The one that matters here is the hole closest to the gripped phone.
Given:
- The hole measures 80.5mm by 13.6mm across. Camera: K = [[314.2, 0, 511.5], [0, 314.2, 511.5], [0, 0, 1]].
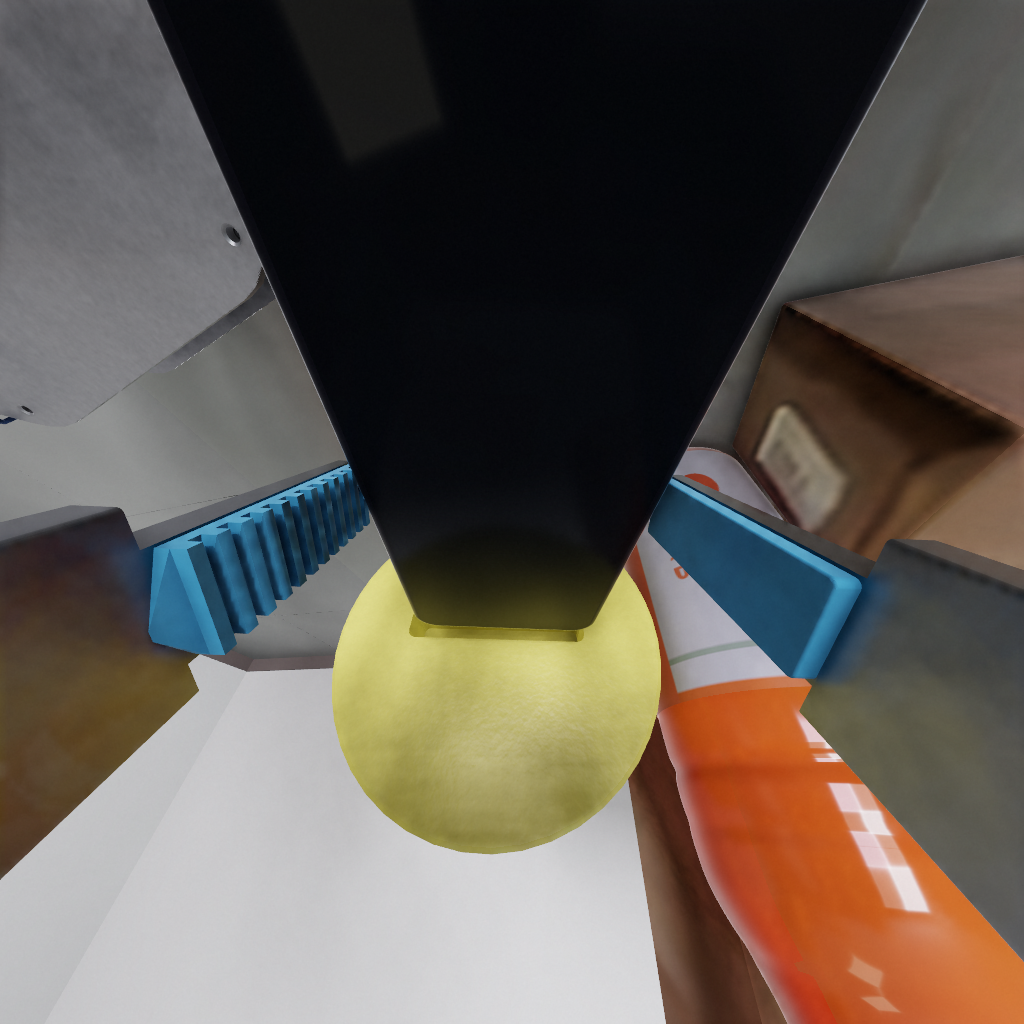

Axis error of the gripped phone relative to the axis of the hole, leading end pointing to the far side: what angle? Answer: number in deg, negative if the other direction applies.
1

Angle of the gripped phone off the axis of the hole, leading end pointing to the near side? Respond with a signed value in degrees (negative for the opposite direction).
-1

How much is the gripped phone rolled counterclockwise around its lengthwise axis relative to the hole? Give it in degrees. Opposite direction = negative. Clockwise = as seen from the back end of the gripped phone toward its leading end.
1
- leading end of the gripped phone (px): (504, 619)
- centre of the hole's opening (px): (495, 624)
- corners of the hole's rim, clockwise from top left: (414, 608), (581, 612), (584, 642), (407, 636)
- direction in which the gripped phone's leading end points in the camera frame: [-0.03, 0.68, 0.73]
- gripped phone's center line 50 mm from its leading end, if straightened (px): (495, 554)
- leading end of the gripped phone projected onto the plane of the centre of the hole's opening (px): (505, 623)
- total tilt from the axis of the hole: 4°
